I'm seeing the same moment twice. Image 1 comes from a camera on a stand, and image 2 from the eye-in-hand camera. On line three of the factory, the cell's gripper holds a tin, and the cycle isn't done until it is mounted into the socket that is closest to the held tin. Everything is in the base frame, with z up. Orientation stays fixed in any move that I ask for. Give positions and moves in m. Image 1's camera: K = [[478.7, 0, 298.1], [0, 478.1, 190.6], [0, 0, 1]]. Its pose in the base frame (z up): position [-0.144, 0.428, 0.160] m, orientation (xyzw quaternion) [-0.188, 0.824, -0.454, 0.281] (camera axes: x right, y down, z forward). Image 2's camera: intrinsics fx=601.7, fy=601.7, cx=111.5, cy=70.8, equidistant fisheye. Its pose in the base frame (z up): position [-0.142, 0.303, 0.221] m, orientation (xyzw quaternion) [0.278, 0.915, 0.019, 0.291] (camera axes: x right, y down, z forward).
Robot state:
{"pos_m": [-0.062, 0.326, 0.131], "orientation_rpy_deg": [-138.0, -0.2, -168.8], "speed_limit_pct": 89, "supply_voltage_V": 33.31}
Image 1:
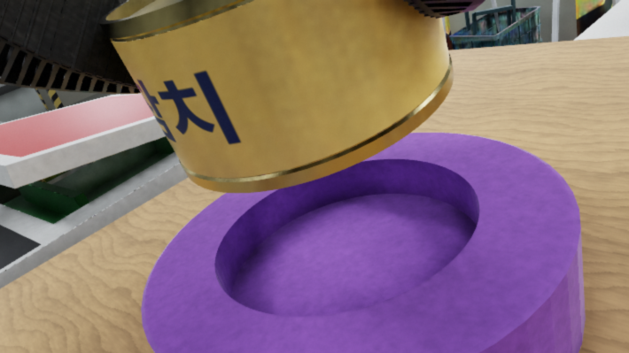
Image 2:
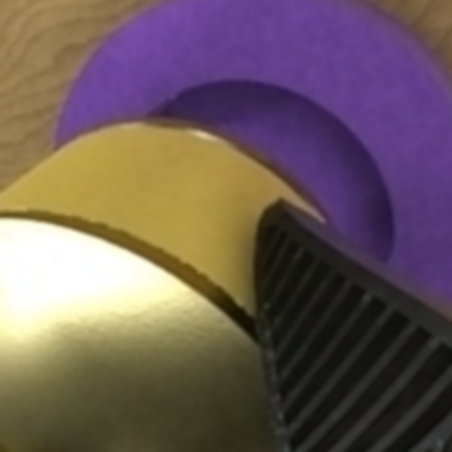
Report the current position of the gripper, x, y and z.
[-0.062, 0.326, 0.131]
